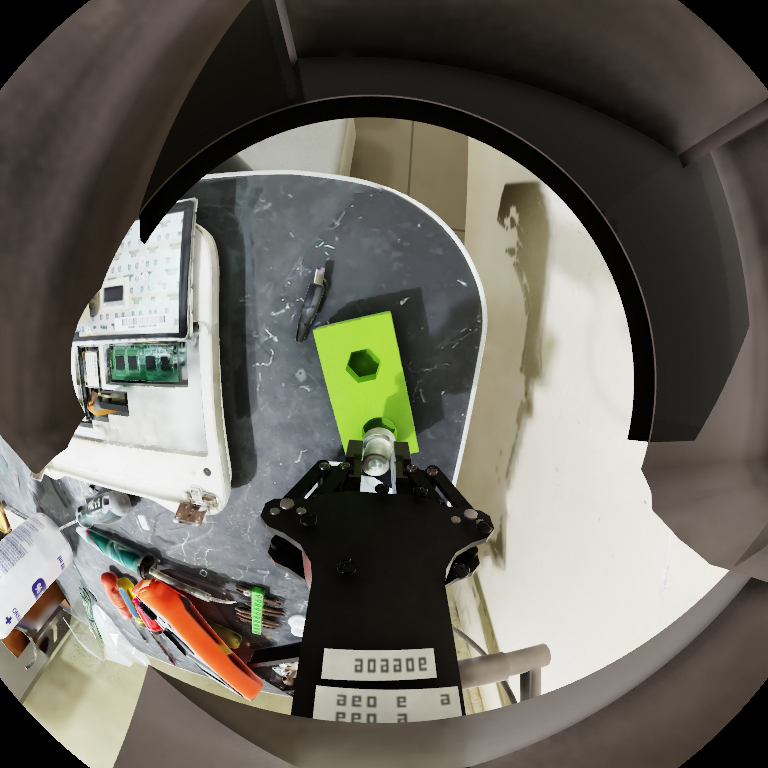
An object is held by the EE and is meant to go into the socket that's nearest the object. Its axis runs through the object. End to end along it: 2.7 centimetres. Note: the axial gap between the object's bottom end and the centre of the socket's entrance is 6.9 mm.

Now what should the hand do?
Tilt the object's tail end 10° nearer to the camera, pivoting on its leading end. Shift the object 1.6 mm nearer to the camera. Then slide it straight in.
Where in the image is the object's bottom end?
(379, 441)
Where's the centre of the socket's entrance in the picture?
(379, 434)
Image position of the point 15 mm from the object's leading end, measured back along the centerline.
(379, 455)
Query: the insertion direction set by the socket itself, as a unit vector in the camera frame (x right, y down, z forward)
[-0.02, -0.25, 0.97]
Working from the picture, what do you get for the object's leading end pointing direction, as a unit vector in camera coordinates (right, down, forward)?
[-0.01, -0.41, 0.91]
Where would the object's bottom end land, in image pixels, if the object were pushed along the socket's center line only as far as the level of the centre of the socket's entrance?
(379, 436)
